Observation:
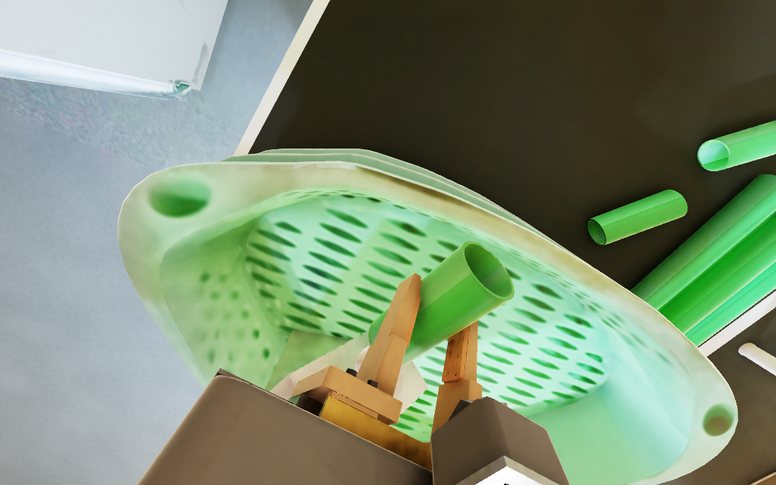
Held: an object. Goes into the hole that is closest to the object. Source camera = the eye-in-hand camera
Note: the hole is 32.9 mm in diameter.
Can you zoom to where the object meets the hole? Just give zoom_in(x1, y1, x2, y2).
zoom_in(290, 210, 540, 460)
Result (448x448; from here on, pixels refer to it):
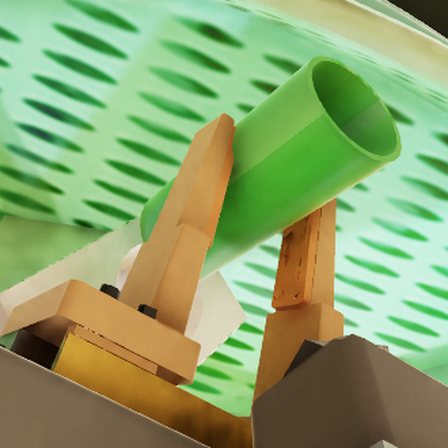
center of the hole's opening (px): [161, 292]
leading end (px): [180, 234]
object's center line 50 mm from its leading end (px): [283, 158]
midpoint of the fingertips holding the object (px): [265, 160]
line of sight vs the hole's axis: 37°
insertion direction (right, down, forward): [-0.55, 0.59, 0.59]
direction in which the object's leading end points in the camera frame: [-0.55, 0.60, 0.58]
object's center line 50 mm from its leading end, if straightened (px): [284, 162]
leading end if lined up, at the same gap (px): [187, 276]
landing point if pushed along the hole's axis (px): [155, 252]
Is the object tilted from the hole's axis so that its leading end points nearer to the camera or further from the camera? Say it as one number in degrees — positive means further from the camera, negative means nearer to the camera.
-1
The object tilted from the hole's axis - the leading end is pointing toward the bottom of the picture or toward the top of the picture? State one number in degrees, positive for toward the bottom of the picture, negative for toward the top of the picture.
1
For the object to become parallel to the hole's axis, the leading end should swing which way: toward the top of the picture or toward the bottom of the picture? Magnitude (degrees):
up, 1°
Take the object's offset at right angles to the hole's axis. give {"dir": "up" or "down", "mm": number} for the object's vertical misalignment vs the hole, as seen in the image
{"dir": "up", "mm": 11.6}
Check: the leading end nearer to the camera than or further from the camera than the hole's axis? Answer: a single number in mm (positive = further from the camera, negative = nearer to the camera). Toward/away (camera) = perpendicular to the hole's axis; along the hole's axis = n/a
6.1
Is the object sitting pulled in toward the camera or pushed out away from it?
Pushed out away from the camera, 6.1 mm.
